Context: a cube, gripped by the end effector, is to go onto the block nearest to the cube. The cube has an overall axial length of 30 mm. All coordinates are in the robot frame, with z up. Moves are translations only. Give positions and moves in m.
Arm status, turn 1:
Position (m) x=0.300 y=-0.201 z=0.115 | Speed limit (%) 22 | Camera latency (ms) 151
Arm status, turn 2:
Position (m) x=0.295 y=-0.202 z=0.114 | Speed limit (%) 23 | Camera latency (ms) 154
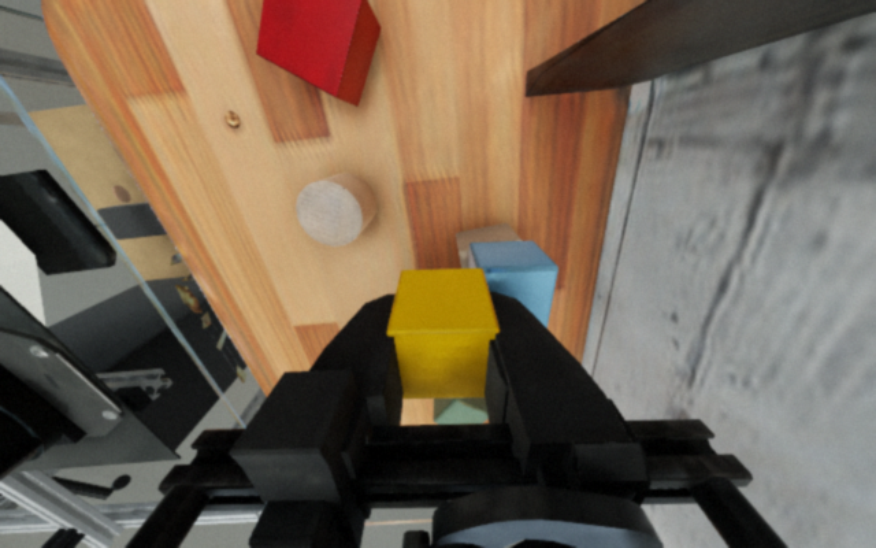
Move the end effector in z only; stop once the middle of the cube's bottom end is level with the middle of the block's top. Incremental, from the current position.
x=0.000 y=0.000 z=-0.003
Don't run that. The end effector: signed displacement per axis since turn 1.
x=-0.005 y=-0.001 z=-0.001
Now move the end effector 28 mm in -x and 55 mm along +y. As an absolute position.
x=0.267 y=-0.147 z=0.114
